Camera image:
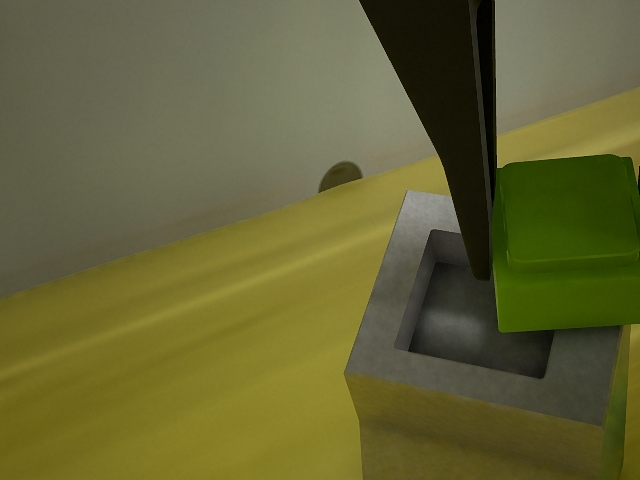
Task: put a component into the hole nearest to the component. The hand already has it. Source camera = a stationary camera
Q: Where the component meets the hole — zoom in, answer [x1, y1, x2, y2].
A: [280, 70, 640, 430]
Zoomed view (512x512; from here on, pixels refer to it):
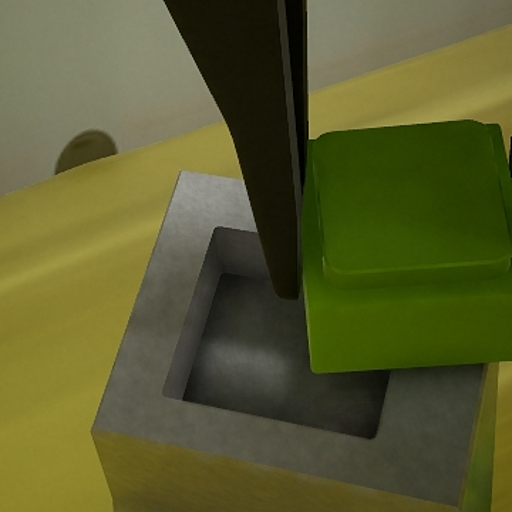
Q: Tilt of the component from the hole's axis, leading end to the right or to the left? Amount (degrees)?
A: 0°
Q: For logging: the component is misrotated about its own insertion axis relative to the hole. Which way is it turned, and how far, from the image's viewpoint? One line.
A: counterclockwise 17 degrees
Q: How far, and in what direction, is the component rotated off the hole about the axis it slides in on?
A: 17 degrees counterclockwise
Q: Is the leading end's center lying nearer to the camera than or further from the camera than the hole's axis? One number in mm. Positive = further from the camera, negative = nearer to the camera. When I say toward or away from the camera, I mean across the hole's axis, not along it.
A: 7.9
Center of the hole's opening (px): (290, 326)
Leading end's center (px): (403, 282)
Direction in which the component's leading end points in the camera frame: [0.17, 0.57, 0.80]
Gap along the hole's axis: 0.8 mm
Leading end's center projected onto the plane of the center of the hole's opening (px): (403, 284)
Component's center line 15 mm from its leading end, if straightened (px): (406, 228)
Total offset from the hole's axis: 19.6 mm
